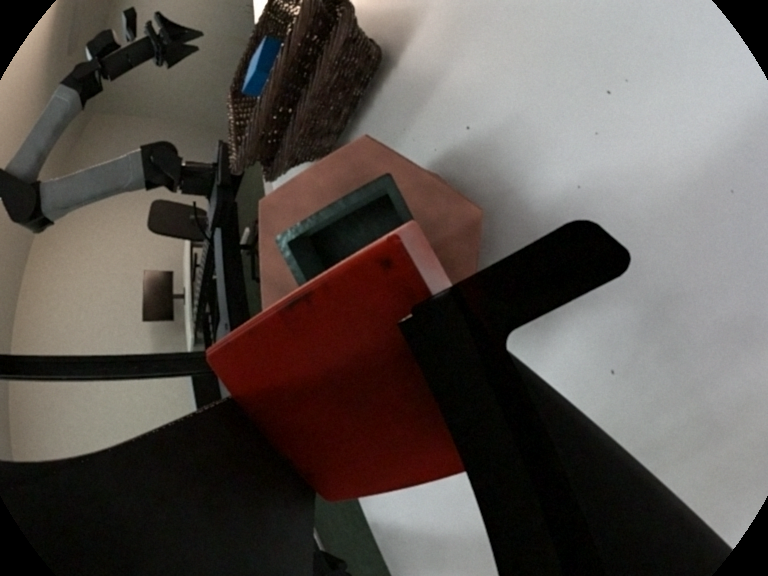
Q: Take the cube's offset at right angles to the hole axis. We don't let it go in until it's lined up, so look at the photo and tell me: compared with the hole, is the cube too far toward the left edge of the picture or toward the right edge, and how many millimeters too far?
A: Toward the right edge, 16 mm
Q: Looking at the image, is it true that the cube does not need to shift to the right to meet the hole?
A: Yes
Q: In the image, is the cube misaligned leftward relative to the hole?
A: No
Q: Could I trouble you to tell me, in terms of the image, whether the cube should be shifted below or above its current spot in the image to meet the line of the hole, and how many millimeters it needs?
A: Above, 12 mm
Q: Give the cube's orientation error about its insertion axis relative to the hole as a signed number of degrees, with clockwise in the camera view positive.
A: -3.7°
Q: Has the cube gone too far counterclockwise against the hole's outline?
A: Yes
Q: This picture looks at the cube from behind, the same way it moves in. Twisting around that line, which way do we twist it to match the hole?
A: Clockwise.
